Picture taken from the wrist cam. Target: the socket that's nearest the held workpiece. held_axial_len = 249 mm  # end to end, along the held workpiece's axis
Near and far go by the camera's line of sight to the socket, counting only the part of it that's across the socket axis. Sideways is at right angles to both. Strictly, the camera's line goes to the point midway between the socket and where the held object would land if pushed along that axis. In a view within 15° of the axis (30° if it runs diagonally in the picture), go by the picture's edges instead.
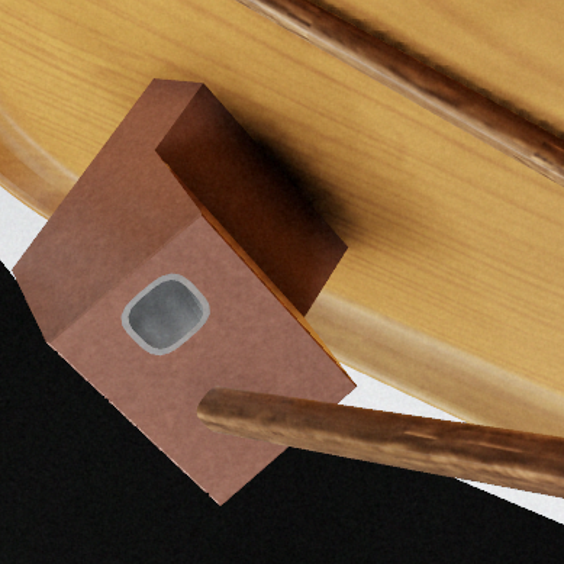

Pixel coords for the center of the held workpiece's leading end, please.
[214, 408]

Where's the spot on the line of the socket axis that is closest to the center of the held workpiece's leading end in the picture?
[226, 411]

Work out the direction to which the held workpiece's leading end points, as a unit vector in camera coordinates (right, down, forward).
[-0.59, 0.06, 0.80]

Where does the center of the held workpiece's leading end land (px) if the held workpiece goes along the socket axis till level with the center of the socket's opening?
[154, 312]

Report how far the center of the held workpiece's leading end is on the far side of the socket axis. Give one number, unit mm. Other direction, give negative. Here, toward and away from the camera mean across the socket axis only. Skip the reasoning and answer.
-1.7

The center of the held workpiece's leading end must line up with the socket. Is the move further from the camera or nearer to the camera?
further

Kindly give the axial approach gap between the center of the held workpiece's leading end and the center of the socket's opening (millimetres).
31.4

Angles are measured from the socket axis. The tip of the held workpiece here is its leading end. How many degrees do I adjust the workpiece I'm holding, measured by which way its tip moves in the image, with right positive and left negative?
20.7°

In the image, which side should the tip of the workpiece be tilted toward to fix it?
Right

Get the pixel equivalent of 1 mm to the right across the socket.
6.1

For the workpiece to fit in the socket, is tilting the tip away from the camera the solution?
No

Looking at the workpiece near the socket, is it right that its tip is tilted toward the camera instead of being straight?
No

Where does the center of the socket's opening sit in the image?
[166, 314]

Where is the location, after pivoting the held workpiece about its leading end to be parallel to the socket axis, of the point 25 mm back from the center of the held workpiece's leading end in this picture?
[271, 502]
